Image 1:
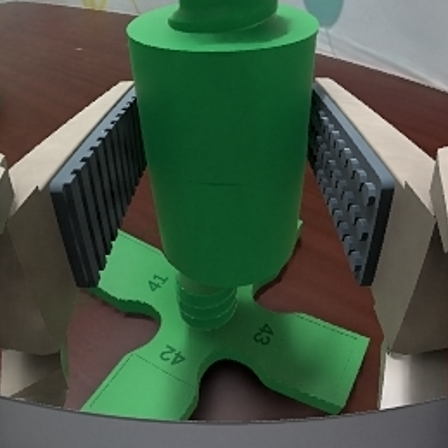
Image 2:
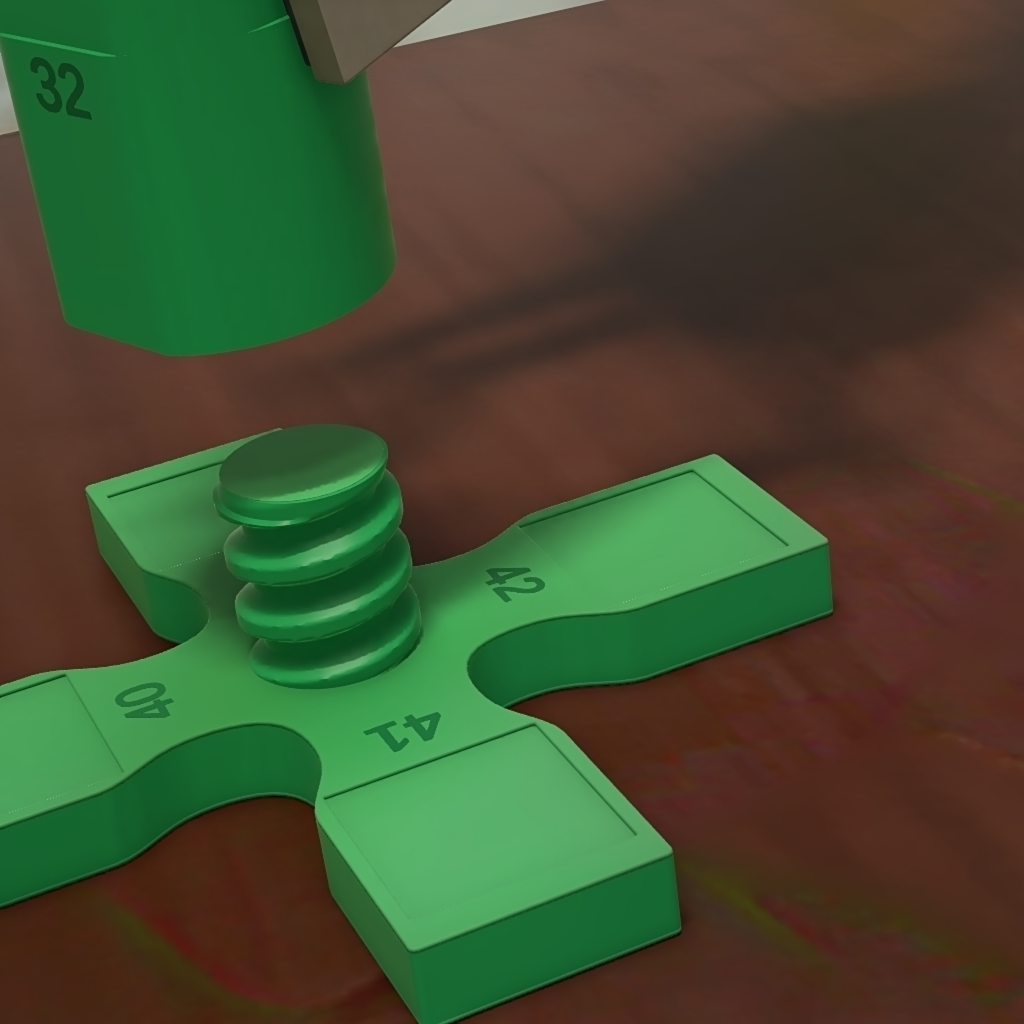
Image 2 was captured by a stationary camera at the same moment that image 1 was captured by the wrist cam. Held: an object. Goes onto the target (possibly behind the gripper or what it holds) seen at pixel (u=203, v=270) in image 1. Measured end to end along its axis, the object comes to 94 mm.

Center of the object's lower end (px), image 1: [228, 233]
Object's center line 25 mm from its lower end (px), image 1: [227, 170]
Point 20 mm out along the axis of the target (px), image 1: [200, 234]
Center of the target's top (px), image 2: [302, 462]
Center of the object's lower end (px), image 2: [229, 279]
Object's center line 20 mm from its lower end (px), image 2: [199, 128]
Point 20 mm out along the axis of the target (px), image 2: [275, 318]
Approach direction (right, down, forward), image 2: [0.12, 0.87, 0.47]
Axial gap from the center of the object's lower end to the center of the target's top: 22.9 mm
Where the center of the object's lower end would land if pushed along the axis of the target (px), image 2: [261, 442]
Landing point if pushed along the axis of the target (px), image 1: [228, 275]

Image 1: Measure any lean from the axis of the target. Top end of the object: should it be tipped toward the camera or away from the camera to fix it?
toward

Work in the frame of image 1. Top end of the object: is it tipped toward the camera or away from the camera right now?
away

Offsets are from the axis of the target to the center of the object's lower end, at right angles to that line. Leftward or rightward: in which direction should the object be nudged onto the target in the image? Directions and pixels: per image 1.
Leftward

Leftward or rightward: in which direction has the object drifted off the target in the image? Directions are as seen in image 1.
Rightward

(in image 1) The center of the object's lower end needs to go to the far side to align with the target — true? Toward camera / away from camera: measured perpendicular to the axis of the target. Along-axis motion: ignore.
Yes
